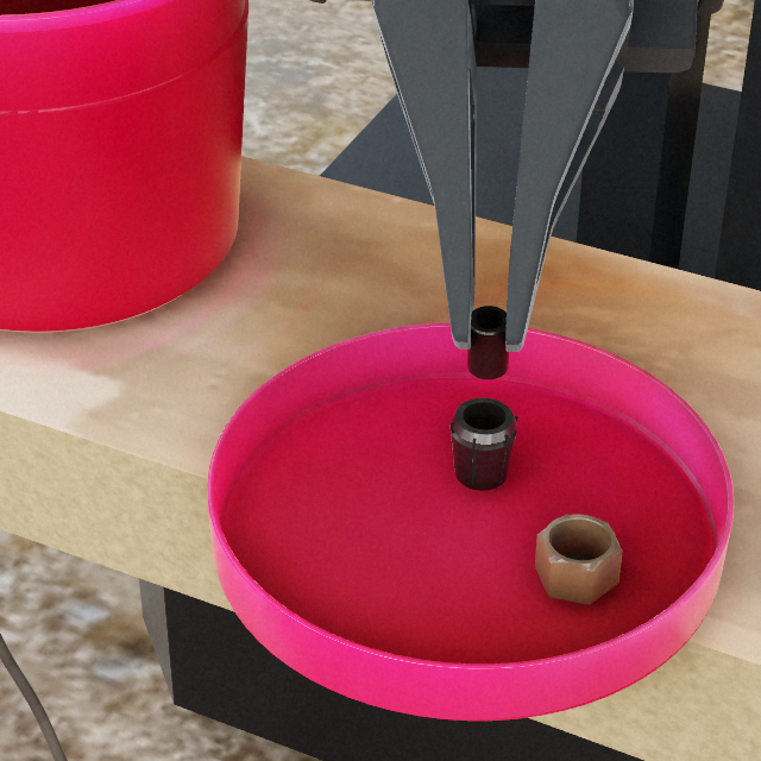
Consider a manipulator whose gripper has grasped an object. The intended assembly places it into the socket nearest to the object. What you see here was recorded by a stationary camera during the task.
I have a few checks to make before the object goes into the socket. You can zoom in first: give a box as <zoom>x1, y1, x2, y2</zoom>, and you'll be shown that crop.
<zoom>390, 290, 570, 470</zoom>
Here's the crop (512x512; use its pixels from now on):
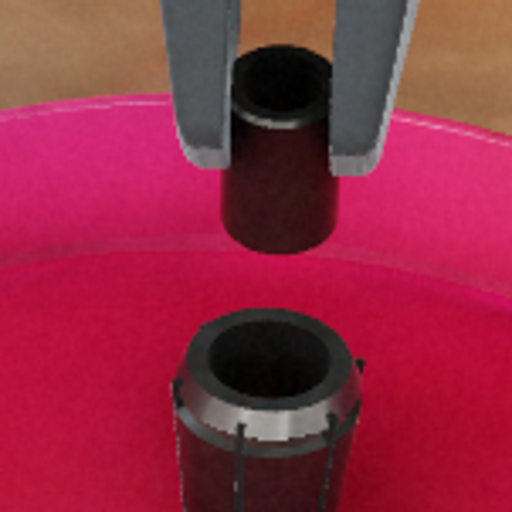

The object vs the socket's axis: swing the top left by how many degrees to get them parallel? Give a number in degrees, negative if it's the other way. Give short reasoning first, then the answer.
Bottom at [279, 217]
10 mm back along its center line: [281, 128]
If it were straight, that would be at [284, 117]
The difference has a component of 2.9 px left
At about 12.59 px/mm, that's 2.9 / 12.59 = 0.2 mm
Its top leans asin(0.2 / 10) = 1° that way, so its bottom points right
=> -1

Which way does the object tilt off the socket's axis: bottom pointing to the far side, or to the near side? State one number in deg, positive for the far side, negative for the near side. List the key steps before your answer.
Bottom at [279, 217]
10 mm back along its center line: [281, 128]
If it were straight, that would be at [284, 117]
The difference has a component of 10.0 px to the near side
At about 7.47 px/mm, that's 10.0 / 7.47 = 1.3 mm
Its top leans asin(1.3 / 10) = 7° that way, so its bottom points to the far side
=> 7

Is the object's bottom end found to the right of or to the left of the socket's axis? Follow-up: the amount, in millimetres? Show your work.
Bottom at [279, 217], socket at [269, 359]
Gap along the axis ≈ 13.5 mm
Pushed straight in, it lands at [272, 346]
Its miss has a component of 2.6 px right
Scale that way ≈ 12.17 px/mm
Offset = 2.6 / 12.17 = 0.2 mm
=> 0.2 mm right

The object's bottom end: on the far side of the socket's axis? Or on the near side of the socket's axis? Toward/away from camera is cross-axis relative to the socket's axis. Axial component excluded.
far side
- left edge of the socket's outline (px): [206, 355]
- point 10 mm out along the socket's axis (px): [274, 263]
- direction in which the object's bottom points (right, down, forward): [0.03, 0.70, 0.71]
